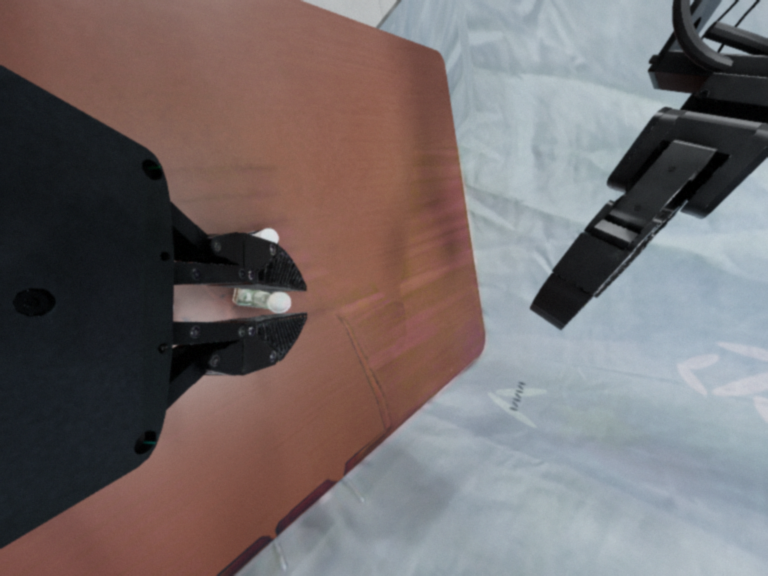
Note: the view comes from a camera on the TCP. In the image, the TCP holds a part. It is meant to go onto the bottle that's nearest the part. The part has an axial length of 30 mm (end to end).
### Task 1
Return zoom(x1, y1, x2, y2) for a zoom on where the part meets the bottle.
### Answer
zoom(230, 240, 330, 340)
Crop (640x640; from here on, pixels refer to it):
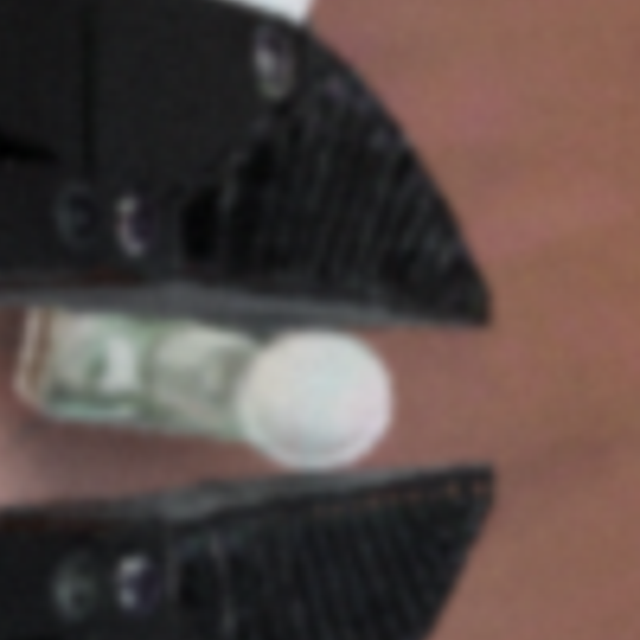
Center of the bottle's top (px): (239, 381)
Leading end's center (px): (305, 399)
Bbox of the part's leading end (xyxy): [235, 336, 372, 463]
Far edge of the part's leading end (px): (369, 417)
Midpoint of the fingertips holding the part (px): (391, 398)
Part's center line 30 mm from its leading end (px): (316, 399)
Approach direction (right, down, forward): [-0.63, -0.04, 0.78]
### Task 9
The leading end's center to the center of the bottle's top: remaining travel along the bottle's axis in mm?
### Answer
Unclear from this far: roughly 17 to 43 mm. A closer look would settle it.
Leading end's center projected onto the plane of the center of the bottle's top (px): (242, 381)
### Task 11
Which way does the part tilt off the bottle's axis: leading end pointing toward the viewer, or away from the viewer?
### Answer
Away
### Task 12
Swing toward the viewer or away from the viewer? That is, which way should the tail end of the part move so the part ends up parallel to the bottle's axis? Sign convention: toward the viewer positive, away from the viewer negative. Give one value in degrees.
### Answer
-15
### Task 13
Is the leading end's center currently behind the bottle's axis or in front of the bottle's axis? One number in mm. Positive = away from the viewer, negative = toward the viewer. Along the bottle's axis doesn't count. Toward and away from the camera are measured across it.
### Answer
0
